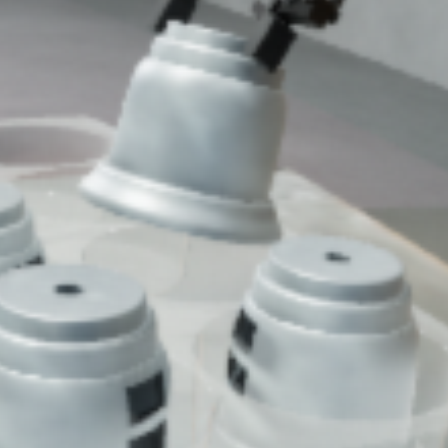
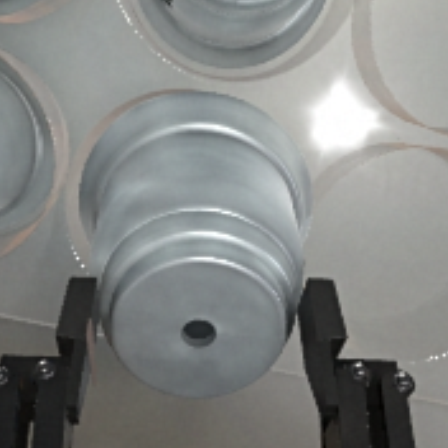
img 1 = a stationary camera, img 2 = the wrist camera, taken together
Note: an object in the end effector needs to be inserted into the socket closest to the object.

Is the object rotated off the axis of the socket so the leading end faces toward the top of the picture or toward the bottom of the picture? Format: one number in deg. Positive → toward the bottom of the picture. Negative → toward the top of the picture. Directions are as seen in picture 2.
-13.1
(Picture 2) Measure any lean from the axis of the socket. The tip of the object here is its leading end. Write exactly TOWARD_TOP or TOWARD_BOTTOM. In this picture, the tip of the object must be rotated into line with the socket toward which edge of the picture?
TOWARD_BOTTOM
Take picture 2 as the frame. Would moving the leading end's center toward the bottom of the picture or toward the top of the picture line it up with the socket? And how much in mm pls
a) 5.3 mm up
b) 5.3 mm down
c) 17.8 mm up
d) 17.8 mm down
b
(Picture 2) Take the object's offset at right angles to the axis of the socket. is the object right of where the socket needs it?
yes
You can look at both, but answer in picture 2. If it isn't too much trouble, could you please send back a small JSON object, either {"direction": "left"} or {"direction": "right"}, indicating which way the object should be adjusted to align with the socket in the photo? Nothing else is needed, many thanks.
{"direction": "left"}
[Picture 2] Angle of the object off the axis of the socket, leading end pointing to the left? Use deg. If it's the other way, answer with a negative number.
0.3
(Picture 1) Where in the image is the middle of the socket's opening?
(195, 258)
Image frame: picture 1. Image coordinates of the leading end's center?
(179, 215)
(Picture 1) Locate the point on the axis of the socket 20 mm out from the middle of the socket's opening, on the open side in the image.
(198, 216)
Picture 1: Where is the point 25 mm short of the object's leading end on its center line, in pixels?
(193, 160)
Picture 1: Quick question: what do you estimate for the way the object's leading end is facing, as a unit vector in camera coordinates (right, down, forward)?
[-0.23, 0.90, 0.38]
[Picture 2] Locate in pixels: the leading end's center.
(196, 206)
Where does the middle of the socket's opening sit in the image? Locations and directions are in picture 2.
(181, 210)
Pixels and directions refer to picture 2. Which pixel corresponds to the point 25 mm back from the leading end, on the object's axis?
(197, 236)
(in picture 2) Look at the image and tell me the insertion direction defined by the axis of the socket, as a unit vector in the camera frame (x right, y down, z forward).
[-0.02, -0.29, 0.96]
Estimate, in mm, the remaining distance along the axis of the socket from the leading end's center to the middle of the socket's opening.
19.2 mm
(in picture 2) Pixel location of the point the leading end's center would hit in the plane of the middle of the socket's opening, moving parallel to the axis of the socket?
(196, 197)
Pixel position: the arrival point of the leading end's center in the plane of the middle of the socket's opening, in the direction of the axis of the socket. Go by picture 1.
(176, 256)
